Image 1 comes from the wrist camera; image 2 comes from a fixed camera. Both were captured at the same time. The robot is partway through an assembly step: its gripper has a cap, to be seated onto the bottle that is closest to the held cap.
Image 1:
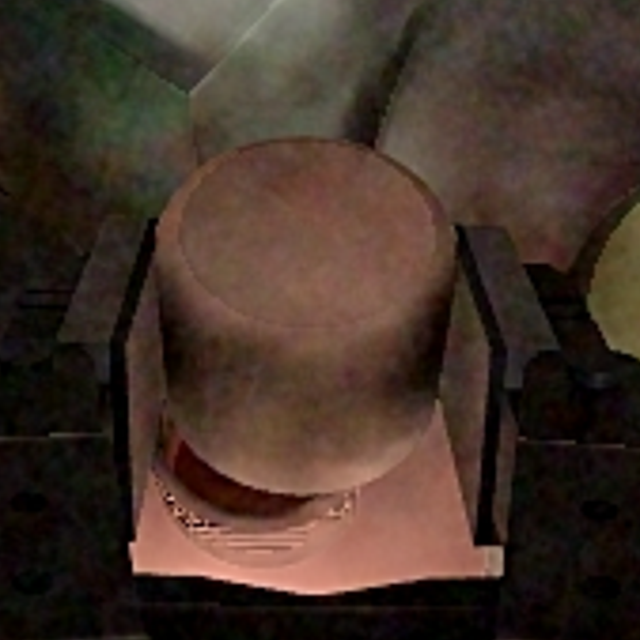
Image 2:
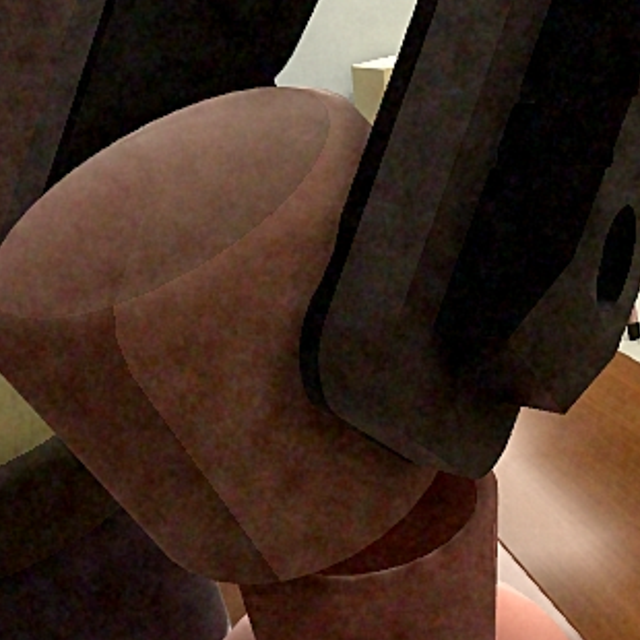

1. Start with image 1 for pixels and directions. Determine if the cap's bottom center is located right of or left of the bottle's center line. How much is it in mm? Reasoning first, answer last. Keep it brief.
Bottom at (301, 380), bottle at (257, 417)
Gap along the axis ≈ 6.4 mm
Pushed straight on, it lands at (301, 396)
Its miss has a component of 44.5 px right
Scale that way ≈ 7.88 px/mm
Offset = 44.5 / 7.88 = 5.6 mm
Answer: right, 5.6 mm
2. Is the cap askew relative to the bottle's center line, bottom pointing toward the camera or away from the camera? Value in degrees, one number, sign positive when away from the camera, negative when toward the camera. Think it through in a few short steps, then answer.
If it were straight, the cap would be seen about 20° from end-on
It's seen about 36° from end-on
Its top leans 36 - 20 = 16° away from the camera, so its bottom points toward the camera
Answer: -16
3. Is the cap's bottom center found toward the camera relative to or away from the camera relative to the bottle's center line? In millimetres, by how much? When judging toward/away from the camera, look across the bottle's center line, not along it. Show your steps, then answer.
Image 1: bottom at (301, 380), bottle at (257, 417)
Image 2: bottom at (288, 444), bottle at (355, 492)
Let g be the gap along the axis, d the offset away from image 1's camera, and s the offset to the right in image 1
s ≈ 5.6 mm
In image 1 it looks 4.2 mm out along the axis: 0.31 g + 0.95 d - 0.05 s = 4.2
In image 2 it looks 6.0 mm out along the axis: 0.81 g - 0.47 d + 0.36 s = 6.0
Solving: g = 6.4 mm, d = 2.6 mm
Answer: away, 2.6 mm
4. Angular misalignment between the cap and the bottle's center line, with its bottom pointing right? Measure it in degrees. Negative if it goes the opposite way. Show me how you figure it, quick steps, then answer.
Bottom at (301, 380)
20 mm back along its center line: (305, 275)
If it were straight, that would be at (301, 319)
The difference has a component of 5.8 px right
At about 9.02 px/mm, that's 5.8 / 9.02 = 0.6 mm
Its top leans asin(0.6 / 20) = 2° that way, so its bottom points left
Answer: -2
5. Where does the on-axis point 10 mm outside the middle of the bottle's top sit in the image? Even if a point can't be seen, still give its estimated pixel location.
(255, 391)
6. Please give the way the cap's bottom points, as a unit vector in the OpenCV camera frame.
[-0.06, 0.77, 0.64]
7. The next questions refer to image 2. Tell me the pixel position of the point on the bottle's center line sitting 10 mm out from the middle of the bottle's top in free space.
(343, 411)
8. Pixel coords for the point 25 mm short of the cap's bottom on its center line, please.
(168, 225)
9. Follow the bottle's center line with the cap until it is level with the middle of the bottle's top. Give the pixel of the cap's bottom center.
(299, 494)
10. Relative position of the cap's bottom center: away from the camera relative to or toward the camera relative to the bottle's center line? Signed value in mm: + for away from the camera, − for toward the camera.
1.7
